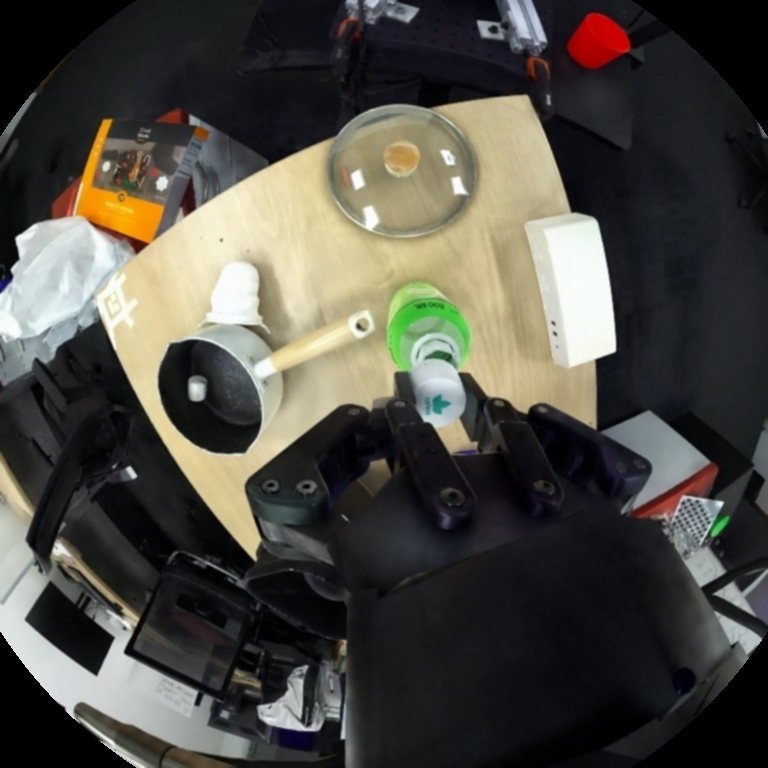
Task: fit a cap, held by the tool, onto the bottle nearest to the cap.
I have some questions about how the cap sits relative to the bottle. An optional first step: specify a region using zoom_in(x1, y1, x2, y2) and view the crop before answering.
zoom_in(370, 330, 490, 450)
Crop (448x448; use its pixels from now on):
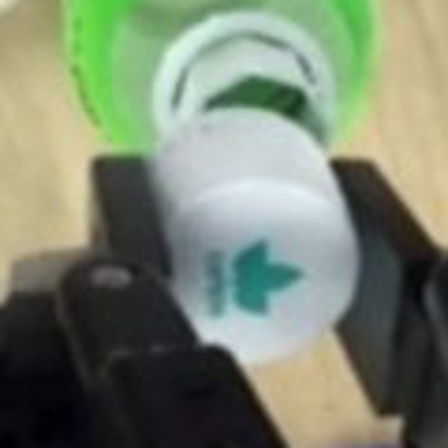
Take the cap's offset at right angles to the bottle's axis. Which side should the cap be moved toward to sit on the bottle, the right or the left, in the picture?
right
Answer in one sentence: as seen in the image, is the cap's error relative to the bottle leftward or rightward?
Its error is leftward.
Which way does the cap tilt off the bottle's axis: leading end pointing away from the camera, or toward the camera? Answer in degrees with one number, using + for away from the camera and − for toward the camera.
-8.7
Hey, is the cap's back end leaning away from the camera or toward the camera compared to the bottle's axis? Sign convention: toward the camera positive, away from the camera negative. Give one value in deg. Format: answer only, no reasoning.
-8.7
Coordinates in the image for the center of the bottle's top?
(258, 139)
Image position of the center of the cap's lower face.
(231, 198)
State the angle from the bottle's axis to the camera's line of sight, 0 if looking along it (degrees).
21.5 degrees
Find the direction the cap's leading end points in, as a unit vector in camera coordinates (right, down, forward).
[-0.01, -0.52, 0.85]
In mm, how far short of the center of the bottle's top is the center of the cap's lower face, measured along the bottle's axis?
17.7 mm
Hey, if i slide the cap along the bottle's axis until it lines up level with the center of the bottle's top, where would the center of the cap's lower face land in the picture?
(220, 154)
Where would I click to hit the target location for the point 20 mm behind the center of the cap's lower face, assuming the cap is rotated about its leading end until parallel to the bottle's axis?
(246, 258)
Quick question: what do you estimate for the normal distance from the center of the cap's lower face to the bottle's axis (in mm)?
6.5 mm
